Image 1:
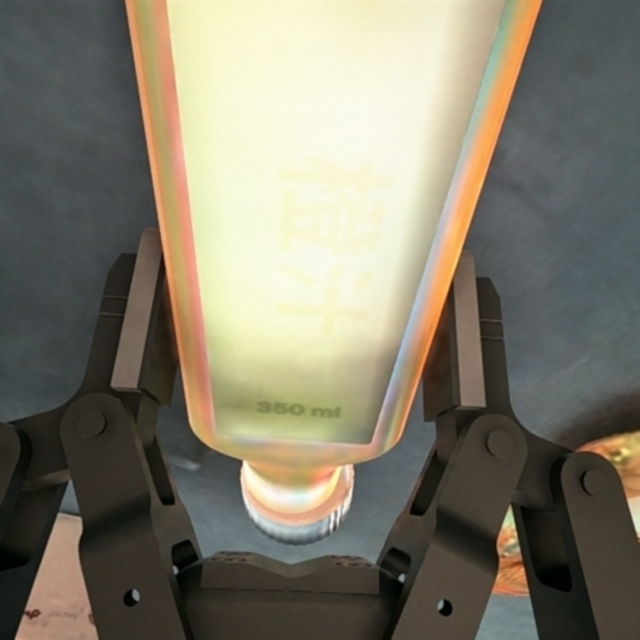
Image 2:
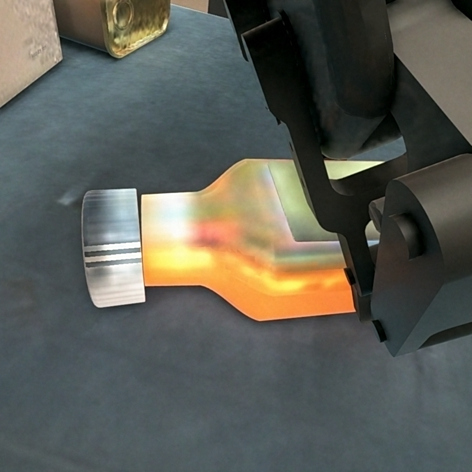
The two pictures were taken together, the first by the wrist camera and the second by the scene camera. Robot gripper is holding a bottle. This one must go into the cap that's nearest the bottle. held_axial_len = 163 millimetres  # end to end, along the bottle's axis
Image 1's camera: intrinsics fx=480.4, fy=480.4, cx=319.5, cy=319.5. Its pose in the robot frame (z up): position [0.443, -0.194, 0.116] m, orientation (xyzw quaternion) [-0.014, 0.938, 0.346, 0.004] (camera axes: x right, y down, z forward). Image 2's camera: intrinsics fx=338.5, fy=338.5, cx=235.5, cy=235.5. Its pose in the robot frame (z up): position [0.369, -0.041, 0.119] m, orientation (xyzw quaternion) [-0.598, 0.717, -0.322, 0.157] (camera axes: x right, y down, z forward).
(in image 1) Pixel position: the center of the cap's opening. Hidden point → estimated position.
(297, 470)
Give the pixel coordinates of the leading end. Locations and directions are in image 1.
(292, 468)
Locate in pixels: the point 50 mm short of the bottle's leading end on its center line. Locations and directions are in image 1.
(300, 373)
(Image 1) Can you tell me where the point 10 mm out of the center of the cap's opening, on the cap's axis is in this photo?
(297, 454)
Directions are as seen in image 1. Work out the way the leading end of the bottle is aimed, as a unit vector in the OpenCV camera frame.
[-0.08, 0.75, 0.65]
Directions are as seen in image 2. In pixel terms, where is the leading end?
(143, 240)
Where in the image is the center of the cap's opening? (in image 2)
(140, 245)
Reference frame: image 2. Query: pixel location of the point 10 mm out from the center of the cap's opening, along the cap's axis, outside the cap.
(168, 242)
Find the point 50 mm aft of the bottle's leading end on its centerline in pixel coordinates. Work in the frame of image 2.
(273, 235)
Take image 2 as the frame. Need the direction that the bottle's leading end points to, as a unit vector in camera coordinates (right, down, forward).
[-0.97, 0.03, -0.23]
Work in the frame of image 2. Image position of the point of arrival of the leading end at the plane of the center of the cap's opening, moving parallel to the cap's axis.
(140, 240)
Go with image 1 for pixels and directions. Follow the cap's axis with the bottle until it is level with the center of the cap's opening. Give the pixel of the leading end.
(292, 470)
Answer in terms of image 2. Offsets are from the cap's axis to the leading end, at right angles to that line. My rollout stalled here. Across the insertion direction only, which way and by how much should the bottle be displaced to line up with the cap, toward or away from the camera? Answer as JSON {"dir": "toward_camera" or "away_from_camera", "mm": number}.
{"dir": "toward_camera", "mm": 1.0}
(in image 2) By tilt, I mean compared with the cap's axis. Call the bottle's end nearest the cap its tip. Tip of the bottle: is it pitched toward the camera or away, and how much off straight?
Away, 2°
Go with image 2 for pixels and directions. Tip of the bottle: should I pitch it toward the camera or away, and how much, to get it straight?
Toward, 2°
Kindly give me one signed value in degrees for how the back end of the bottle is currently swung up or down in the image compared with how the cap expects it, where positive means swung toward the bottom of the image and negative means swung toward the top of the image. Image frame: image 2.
+3°
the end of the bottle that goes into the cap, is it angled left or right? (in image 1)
left
